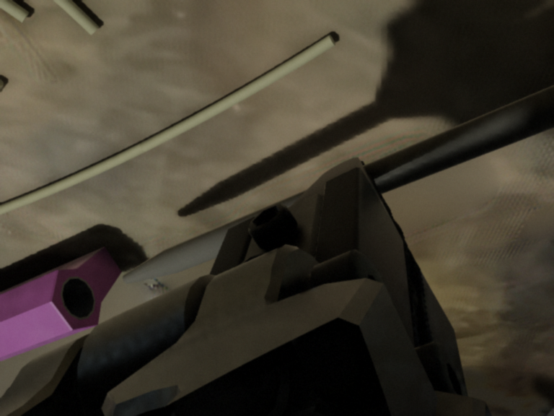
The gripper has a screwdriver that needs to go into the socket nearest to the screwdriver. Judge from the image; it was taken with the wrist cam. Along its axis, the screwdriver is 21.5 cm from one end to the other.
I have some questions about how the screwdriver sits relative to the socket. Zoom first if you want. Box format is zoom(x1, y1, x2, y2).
zoom(0, 176, 240, 416)
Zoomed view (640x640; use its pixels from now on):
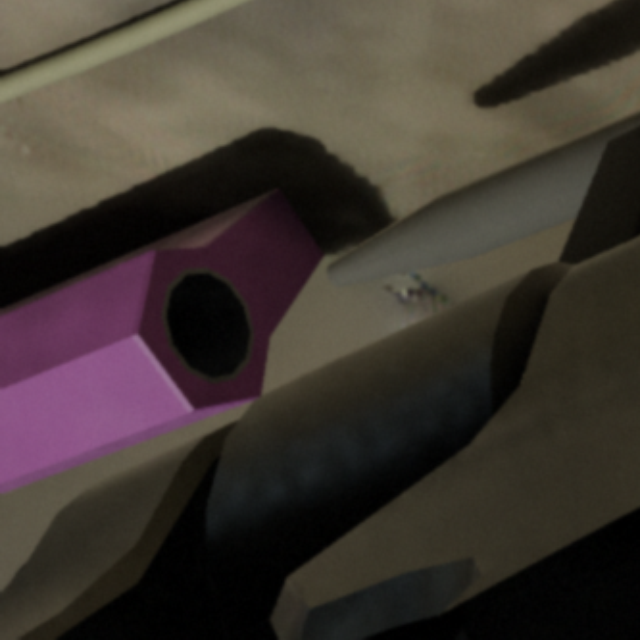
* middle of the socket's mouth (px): (209, 324)
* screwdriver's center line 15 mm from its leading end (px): (457, 225)
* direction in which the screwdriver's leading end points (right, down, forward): [-0.80, 0.33, 0.49]
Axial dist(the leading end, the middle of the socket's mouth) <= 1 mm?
no
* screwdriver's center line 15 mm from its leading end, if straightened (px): (471, 220)
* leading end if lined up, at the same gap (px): (356, 265)
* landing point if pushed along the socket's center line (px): (188, 334)
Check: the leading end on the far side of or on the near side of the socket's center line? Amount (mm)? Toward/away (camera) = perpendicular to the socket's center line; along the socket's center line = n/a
3.0 mm to the near side
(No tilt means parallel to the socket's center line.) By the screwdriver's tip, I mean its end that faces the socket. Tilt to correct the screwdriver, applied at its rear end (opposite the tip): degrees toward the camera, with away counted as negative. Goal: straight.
-8°
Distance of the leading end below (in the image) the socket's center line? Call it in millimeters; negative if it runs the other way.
0.1
